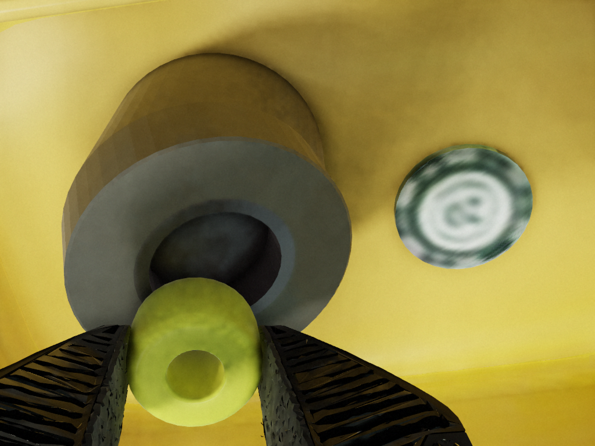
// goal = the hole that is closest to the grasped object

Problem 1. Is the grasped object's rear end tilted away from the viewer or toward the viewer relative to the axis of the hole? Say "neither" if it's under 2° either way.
Toward
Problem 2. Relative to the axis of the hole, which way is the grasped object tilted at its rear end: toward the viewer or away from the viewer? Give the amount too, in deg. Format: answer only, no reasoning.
Toward, 14°
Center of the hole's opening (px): (217, 268)
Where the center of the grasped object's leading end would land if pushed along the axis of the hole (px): (190, 311)
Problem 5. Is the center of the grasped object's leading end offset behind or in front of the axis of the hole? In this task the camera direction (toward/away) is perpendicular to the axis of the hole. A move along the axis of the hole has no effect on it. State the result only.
Behind
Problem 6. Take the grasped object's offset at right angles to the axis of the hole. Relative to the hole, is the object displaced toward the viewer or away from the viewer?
Away from the viewer
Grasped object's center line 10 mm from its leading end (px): (195, 351)
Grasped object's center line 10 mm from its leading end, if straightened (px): (203, 358)
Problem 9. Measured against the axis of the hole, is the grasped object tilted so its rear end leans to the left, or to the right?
Left
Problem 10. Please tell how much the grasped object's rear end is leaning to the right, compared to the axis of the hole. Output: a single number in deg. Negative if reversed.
-7
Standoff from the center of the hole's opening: 5.6 mm
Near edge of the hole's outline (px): (201, 215)
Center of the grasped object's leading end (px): (194, 327)
